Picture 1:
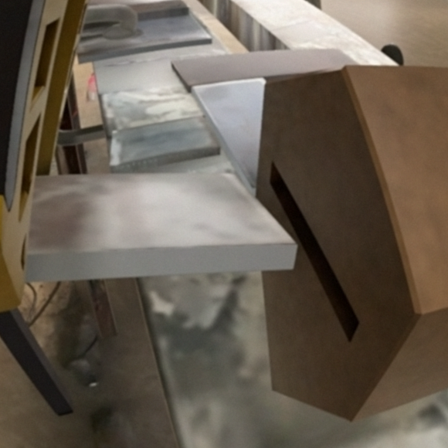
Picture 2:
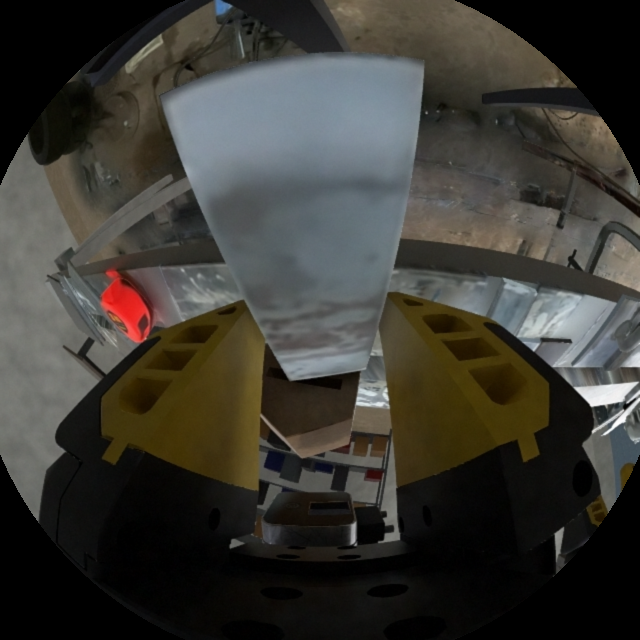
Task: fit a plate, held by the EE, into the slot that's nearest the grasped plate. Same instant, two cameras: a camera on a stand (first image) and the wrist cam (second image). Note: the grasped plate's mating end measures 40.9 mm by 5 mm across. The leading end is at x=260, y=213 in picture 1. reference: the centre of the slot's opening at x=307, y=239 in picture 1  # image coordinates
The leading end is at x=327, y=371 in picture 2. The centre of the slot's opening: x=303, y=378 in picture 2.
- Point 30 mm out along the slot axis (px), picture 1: x=144, y=269
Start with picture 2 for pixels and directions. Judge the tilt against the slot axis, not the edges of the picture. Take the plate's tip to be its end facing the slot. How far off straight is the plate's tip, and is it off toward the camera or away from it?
10°, away from the camera
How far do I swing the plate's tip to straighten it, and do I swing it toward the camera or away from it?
10°, toward the camera
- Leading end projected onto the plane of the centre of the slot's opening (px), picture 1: x=282, y=209
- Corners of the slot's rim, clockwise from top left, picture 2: x=269, y=366, x=342, y=379, x=340, y=389, x=265, y=376
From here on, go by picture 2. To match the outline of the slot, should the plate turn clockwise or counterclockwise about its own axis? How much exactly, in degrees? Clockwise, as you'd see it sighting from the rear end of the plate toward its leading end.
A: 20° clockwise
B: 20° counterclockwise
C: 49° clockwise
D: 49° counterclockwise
A
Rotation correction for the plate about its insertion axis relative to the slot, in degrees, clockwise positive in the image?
+20
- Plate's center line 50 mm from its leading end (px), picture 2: x=321, y=319
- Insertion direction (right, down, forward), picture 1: [0.97, -0.18, 0.17]
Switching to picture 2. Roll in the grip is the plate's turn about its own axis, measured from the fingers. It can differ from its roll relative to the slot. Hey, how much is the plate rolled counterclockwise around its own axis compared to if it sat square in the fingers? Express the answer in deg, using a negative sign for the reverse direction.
7
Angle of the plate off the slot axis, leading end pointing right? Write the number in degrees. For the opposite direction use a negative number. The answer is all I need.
1
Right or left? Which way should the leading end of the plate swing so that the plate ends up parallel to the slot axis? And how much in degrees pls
Left, 1°
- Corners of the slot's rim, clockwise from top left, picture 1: x=271, y=159, x=359, y=322, x=349, y=343, x=269, y=182
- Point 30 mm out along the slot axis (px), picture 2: x=294, y=345
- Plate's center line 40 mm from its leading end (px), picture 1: x=60, y=217
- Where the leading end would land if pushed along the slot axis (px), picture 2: x=327, y=376
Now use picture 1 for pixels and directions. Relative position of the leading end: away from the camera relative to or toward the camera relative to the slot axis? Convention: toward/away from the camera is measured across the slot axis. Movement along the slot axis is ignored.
Away
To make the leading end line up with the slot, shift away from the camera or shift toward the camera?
Toward
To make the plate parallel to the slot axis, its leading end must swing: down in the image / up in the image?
Up
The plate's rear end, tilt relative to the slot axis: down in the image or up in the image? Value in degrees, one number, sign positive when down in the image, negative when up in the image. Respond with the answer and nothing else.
-8
